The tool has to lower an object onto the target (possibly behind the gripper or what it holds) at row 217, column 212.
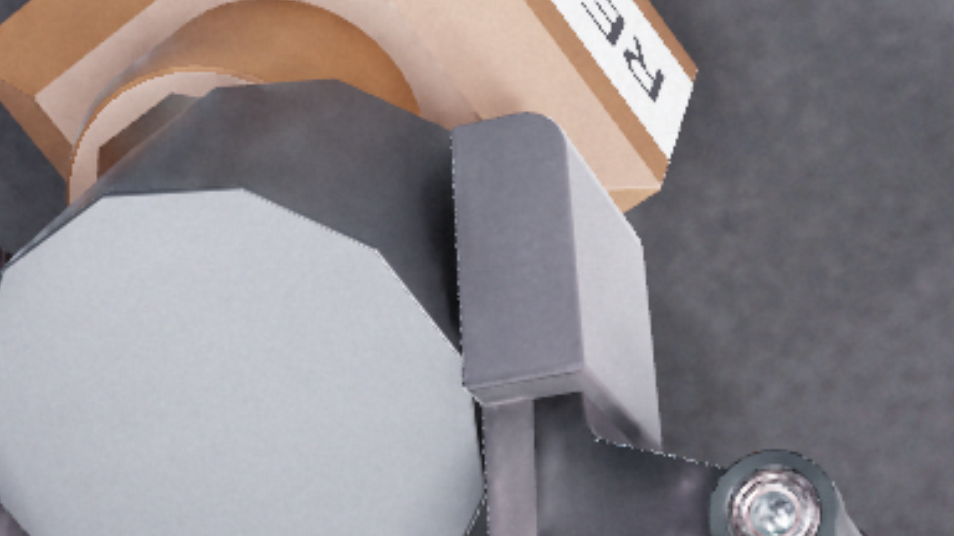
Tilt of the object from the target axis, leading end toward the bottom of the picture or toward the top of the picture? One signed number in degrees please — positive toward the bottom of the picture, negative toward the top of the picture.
-1.1

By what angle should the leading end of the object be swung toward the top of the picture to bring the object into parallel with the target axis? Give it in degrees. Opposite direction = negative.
-1.1

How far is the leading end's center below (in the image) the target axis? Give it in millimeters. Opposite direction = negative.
4.2

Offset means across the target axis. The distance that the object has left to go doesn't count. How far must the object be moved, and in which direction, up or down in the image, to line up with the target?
4.2 mm up
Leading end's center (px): [315, 297]
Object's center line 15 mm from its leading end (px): [254, 387]
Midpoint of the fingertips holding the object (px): [266, 275]
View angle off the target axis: 28.5°
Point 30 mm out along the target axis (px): [55, 387]
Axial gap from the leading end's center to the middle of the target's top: 3.9 mm
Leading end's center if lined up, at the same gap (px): [195, 236]
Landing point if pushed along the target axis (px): [329, 277]
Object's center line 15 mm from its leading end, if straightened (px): [254, 384]
